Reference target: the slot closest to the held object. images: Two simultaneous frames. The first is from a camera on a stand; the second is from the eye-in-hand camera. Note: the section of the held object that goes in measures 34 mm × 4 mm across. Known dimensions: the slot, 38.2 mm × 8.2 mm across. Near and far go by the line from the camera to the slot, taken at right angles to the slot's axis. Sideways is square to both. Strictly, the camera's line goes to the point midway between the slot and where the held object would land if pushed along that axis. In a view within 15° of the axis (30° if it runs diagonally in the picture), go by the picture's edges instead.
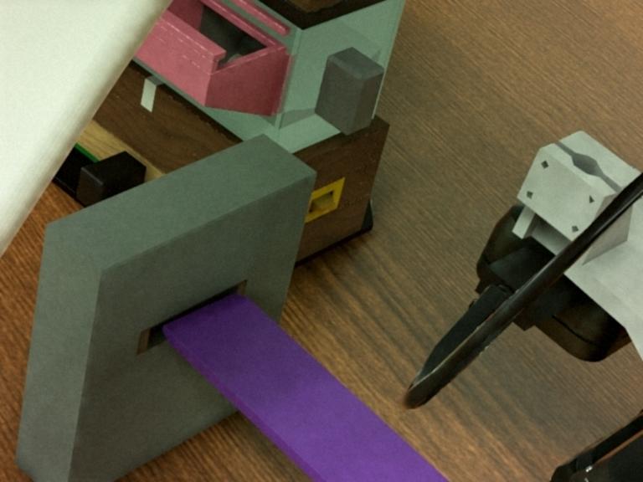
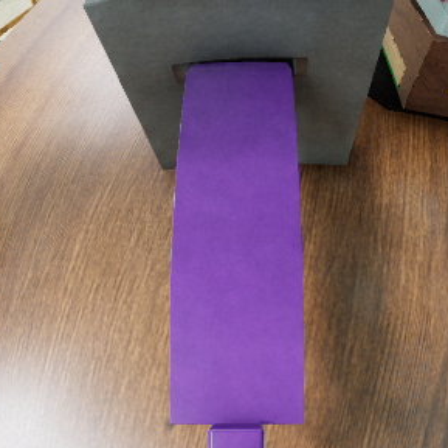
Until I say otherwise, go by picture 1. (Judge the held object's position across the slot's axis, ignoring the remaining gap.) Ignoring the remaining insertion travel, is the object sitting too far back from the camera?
No.

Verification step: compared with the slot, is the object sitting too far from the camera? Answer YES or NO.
NO

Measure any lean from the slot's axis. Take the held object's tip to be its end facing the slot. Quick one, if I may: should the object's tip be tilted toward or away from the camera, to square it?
Away

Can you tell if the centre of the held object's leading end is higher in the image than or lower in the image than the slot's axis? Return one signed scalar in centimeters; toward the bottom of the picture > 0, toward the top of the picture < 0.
-0.26

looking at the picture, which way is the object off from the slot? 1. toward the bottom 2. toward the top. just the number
2

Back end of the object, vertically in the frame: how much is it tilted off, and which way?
3°, down

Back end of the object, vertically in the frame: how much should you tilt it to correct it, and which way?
3°, up

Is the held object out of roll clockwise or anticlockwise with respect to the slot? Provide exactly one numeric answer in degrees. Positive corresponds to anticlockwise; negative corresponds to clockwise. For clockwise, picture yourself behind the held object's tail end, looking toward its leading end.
-3

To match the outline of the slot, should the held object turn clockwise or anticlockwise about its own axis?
anticlockwise
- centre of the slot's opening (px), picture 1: (193, 316)
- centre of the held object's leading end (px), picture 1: (199, 310)
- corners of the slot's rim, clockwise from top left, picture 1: (149, 329), (238, 284), (234, 304), (146, 349)
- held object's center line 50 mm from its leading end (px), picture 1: (309, 413)
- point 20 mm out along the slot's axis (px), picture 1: (237, 352)
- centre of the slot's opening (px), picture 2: (239, 68)
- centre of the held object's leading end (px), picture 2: (239, 63)
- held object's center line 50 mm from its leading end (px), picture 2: (237, 182)
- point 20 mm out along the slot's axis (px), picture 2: (238, 104)
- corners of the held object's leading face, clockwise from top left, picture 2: (190, 63), (288, 61), (287, 66), (191, 68)
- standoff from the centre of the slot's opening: 0.17 cm
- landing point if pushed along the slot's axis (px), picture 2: (239, 60)
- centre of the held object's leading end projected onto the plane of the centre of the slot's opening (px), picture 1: (195, 307)
